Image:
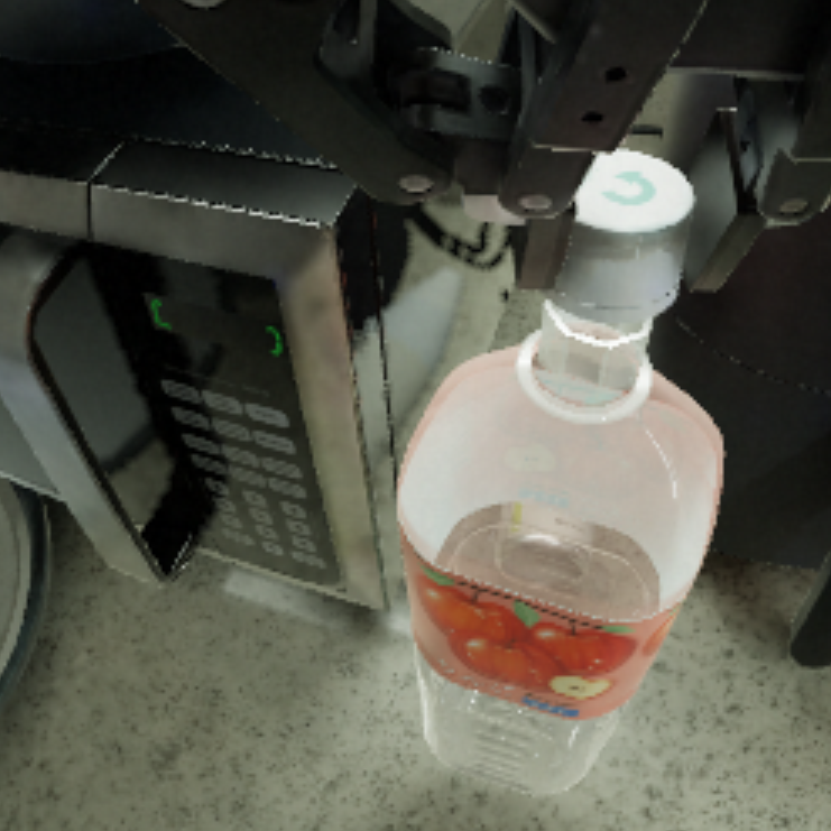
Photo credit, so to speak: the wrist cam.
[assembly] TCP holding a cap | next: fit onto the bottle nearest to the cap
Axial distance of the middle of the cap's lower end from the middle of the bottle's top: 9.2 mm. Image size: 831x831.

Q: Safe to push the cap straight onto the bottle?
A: Yes. It's lined up and straight, so guide it straight on.
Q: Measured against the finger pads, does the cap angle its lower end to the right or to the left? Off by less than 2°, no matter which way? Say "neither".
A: neither
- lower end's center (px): [606, 275]
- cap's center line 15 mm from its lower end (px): [614, 218]
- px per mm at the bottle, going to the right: 4.5
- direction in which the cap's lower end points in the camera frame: [0.00, 0.72, 0.69]
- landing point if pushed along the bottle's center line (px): [601, 306]
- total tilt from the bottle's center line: 1°
